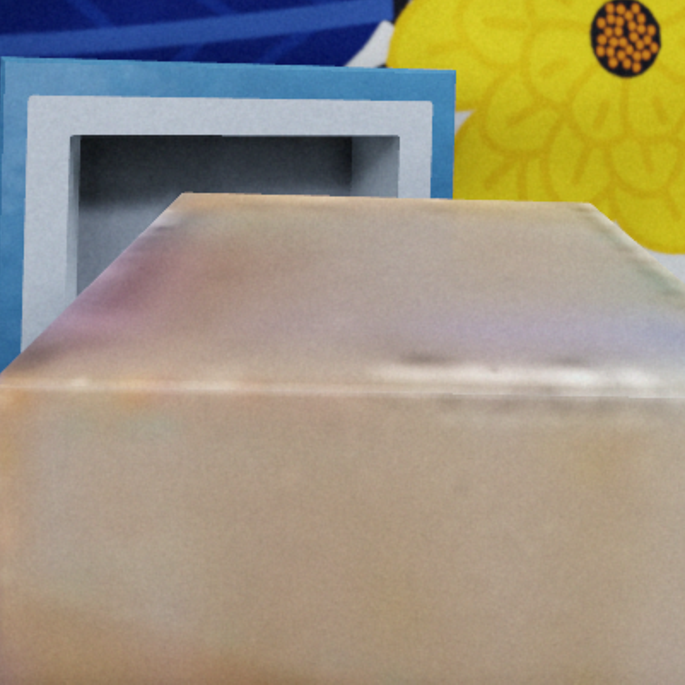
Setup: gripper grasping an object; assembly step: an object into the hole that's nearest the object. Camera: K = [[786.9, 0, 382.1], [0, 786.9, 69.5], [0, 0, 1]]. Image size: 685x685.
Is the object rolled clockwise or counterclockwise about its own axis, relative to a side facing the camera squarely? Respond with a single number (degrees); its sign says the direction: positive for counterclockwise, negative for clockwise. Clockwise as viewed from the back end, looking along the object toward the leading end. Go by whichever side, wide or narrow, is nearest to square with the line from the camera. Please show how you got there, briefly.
Across its leading end, its midline runs from (178, 391) to (581, 399)
Square to the camera, that would run from (178, 405) to (581, 386)
So it's rolled about 4° clockwise
=> -4
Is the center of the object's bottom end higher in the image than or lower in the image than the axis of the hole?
lower
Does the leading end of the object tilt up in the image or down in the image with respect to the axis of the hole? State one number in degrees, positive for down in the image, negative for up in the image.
-4
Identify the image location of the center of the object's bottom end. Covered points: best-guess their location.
(381, 395)
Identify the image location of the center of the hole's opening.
(240, 299)
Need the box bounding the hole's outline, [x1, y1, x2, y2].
[59, 134, 399, 485]
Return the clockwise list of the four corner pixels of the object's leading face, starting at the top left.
(180, 191), (591, 201), (571, 590), (176, 584)
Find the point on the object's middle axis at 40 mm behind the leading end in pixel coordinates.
(389, 600)
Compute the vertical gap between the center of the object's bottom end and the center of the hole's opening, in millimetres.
35.1 mm
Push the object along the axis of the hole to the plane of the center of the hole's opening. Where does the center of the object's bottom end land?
(324, 321)
